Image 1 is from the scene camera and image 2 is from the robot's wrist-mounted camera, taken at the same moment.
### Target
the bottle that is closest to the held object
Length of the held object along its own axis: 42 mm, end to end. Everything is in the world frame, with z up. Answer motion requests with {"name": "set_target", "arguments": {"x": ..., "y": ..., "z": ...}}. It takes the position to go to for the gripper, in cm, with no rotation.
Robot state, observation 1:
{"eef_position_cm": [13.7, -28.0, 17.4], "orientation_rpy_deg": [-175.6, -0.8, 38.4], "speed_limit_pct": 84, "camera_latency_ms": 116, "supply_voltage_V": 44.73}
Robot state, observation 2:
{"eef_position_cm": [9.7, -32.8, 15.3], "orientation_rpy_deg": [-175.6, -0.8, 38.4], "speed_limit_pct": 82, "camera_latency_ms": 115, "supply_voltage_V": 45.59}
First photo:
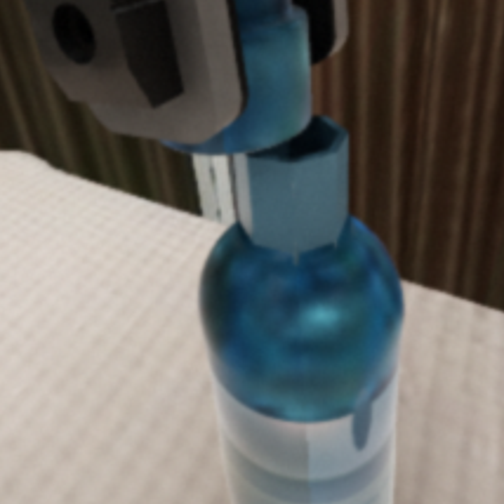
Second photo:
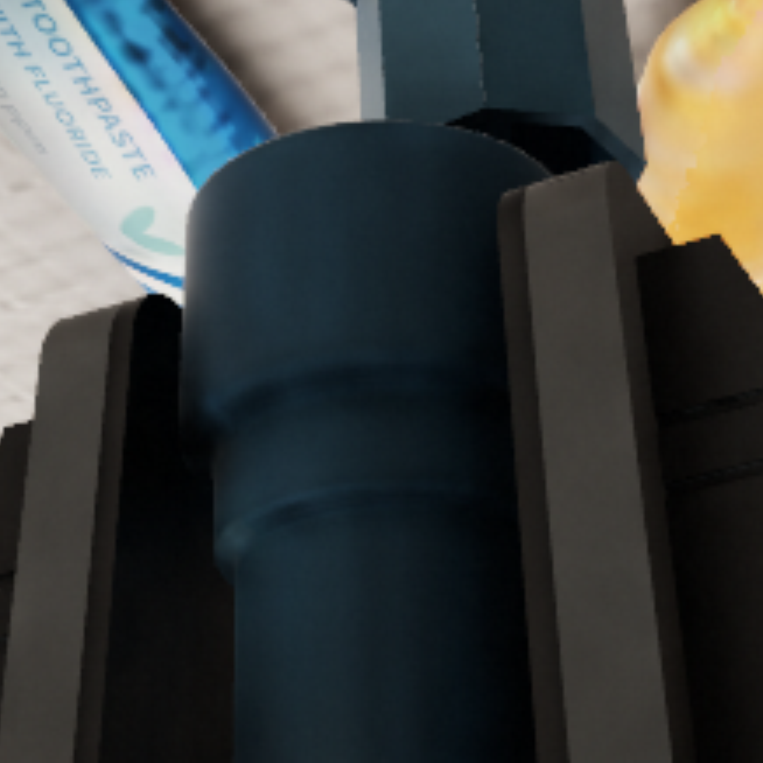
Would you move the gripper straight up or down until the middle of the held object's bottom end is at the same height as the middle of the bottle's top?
{"name": "set_target", "arguments": {"x": 9.7, "y": -32.8, "z": 14.9}}
